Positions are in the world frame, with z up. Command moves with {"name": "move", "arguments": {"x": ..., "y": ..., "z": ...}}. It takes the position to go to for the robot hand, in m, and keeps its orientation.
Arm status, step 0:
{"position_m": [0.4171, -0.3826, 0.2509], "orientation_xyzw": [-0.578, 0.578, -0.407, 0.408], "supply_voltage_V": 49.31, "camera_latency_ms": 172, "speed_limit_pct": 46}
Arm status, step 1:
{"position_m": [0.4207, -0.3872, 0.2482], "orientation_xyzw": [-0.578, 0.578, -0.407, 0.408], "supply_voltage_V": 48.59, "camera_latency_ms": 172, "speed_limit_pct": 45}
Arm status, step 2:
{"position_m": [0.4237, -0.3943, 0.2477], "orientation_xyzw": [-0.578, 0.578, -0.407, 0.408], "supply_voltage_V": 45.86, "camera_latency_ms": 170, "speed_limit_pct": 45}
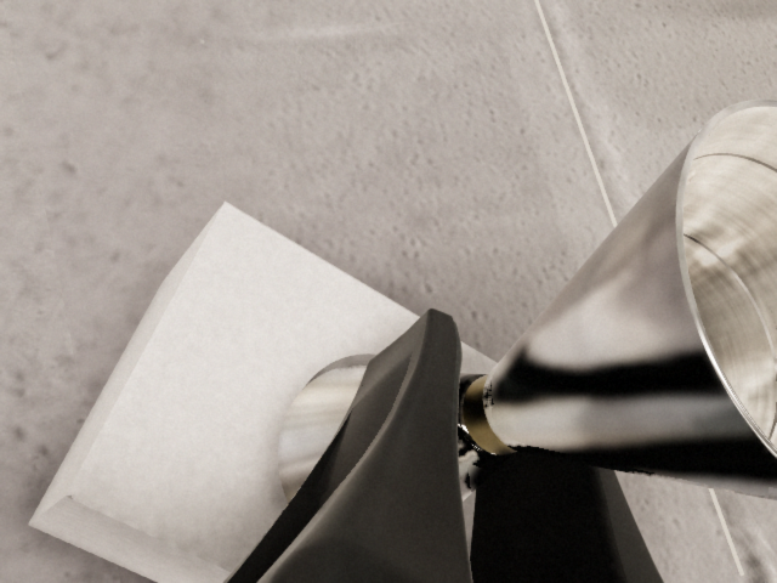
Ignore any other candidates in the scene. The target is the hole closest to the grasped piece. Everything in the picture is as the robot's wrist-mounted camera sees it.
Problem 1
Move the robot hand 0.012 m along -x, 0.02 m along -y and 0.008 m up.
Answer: {"name": "move", "arguments": {"x": 0.4117, "y": -0.4143, "z": 0.2557}}
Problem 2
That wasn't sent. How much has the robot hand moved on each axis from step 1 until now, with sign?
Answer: [0.0030, -0.0071, -0.0005]
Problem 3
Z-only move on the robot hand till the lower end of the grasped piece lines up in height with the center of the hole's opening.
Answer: {"name": "move", "arguments": {"x": 0.4237, "y": -0.3943, "z": 0.2458}}
